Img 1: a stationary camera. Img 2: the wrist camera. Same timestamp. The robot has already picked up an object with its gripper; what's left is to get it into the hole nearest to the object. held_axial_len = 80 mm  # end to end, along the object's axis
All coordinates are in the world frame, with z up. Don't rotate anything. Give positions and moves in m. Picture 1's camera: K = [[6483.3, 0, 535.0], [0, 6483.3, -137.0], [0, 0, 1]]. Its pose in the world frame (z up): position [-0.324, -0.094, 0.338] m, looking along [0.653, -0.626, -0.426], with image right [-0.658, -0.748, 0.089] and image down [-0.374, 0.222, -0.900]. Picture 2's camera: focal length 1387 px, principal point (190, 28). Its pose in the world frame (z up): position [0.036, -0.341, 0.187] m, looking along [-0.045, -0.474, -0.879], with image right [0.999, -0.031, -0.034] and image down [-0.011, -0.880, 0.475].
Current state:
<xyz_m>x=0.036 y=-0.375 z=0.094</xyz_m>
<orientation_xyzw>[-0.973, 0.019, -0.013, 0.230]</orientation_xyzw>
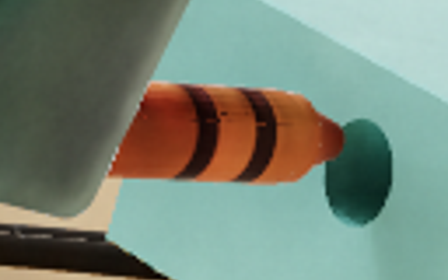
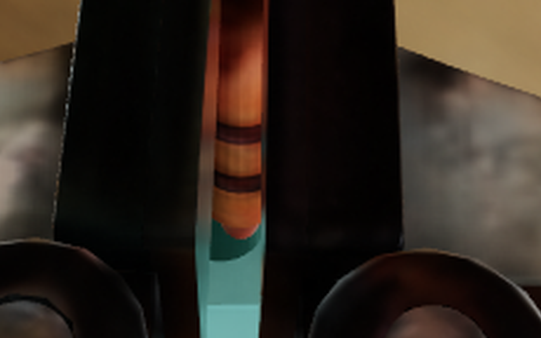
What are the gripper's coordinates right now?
x=0.036 y=-0.375 z=0.094

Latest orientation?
[-0.973, 0.019, -0.013, 0.230]
